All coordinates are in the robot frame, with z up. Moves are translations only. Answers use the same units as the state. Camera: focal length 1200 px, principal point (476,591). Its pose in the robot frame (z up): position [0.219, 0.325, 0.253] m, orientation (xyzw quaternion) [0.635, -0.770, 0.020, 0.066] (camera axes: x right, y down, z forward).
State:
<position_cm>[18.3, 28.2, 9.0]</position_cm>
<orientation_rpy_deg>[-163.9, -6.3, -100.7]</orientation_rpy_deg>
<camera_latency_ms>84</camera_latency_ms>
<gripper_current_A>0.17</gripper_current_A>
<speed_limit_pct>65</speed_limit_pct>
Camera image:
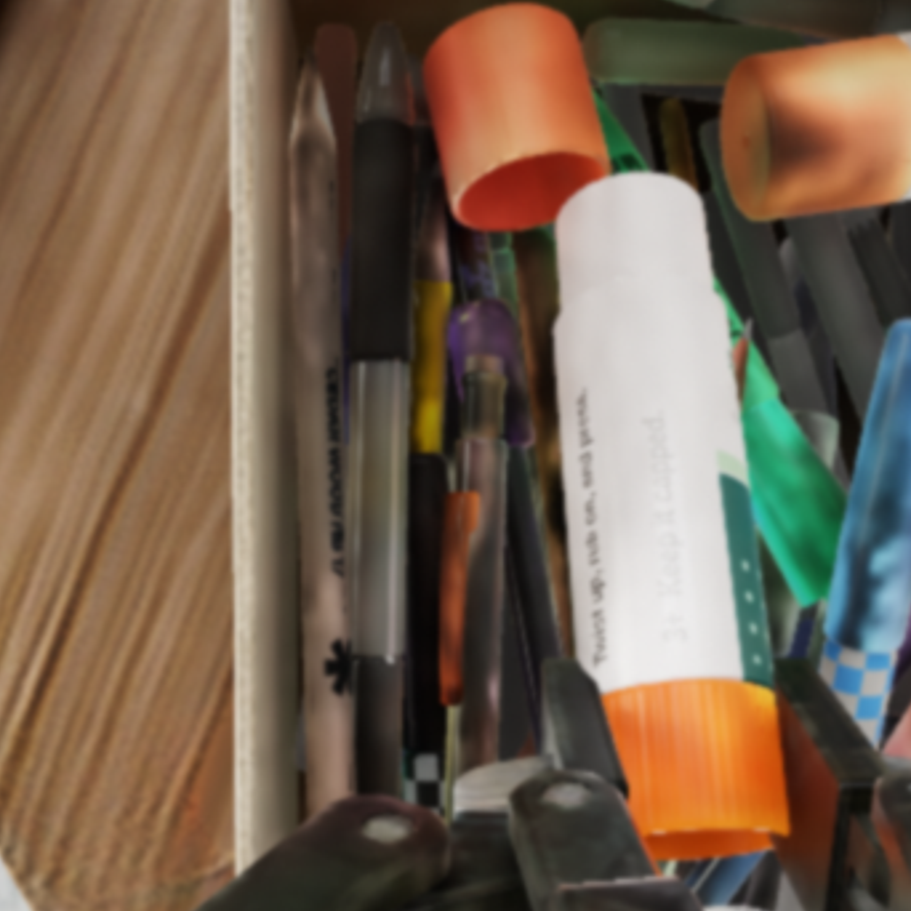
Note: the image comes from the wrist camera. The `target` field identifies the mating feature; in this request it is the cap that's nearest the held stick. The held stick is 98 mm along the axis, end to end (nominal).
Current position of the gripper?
[18.3, 28.2, 9.0]
